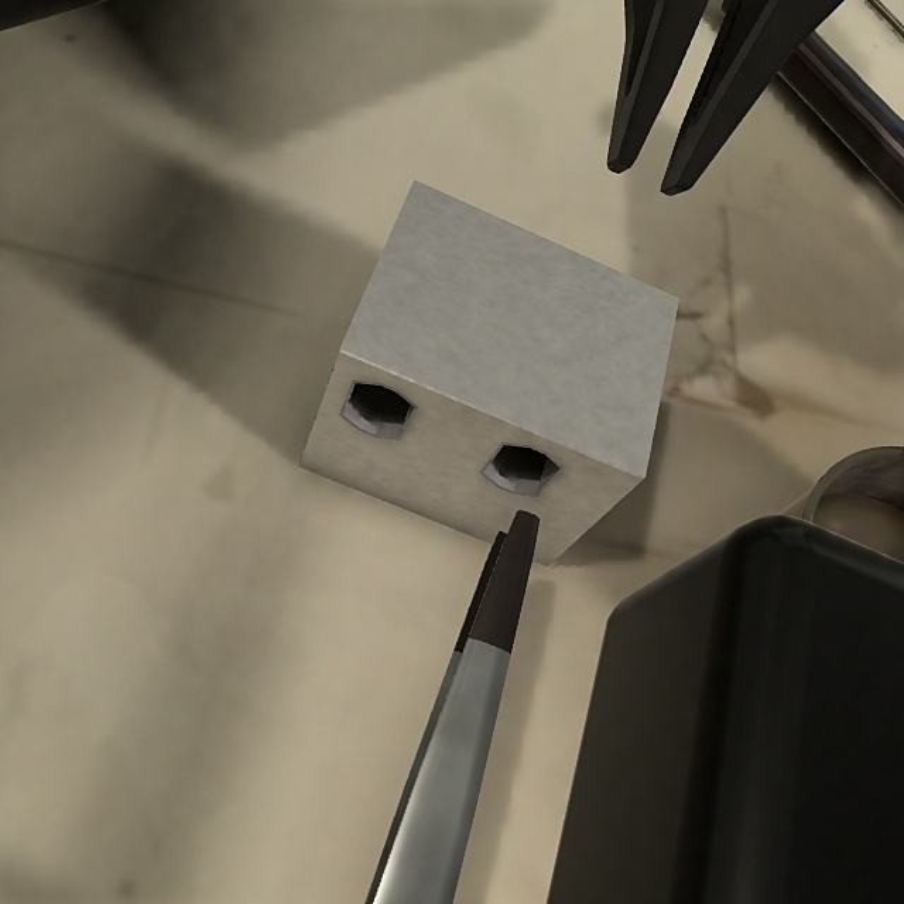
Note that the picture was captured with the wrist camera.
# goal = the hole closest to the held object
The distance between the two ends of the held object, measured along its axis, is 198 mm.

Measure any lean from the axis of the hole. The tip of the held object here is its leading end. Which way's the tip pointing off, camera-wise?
Toward the camera.
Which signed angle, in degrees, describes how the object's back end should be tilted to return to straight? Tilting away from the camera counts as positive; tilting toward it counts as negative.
-3.4°
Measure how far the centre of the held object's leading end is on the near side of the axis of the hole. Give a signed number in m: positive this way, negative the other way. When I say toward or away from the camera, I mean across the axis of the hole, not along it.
-0.0002
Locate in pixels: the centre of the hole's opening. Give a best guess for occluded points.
(520, 470)
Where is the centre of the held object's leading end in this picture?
(518, 525)
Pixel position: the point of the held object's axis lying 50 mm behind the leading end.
(453, 748)
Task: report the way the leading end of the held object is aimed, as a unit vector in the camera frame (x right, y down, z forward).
[0.29, -0.83, 0.48]
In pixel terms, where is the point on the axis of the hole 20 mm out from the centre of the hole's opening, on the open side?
(500, 545)
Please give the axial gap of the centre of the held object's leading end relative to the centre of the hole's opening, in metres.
0.0139 m
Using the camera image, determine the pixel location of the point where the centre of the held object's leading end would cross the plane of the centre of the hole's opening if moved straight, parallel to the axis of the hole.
(532, 474)
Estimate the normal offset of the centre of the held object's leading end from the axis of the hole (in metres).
0.0027 m
